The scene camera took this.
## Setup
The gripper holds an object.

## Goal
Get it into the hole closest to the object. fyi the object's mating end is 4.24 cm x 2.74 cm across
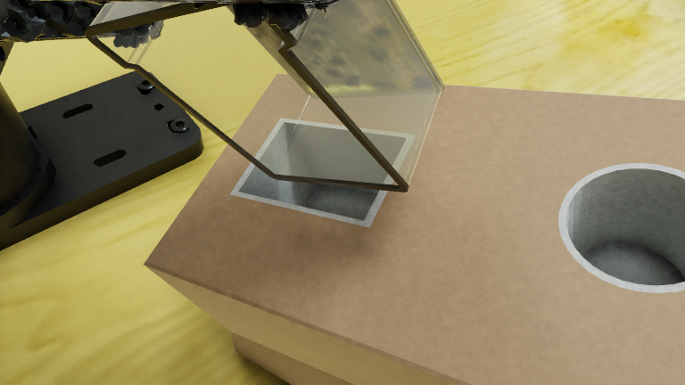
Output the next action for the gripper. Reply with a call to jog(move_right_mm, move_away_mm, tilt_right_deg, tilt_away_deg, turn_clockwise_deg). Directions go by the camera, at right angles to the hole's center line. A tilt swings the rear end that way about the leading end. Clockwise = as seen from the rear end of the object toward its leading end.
jog(-11.9, 11.6, 13, 1, 1)
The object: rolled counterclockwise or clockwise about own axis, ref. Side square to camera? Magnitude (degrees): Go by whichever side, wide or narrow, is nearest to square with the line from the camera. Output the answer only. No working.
35.7 degrees counterclockwise
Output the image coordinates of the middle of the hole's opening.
(319, 165)
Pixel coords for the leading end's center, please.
(356, 138)
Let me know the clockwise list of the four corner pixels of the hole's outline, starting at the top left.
(283, 122), (406, 137), (365, 221), (238, 191)
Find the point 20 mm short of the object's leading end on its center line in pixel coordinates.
(311, 88)
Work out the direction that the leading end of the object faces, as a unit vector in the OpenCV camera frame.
[0.51, 0.46, 0.73]
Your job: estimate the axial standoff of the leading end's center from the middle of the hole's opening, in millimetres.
13.8
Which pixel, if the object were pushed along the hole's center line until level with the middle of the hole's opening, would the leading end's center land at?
(371, 172)
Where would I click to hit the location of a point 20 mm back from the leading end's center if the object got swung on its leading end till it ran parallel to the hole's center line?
(328, 77)
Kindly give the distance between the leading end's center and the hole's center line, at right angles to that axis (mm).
16.6
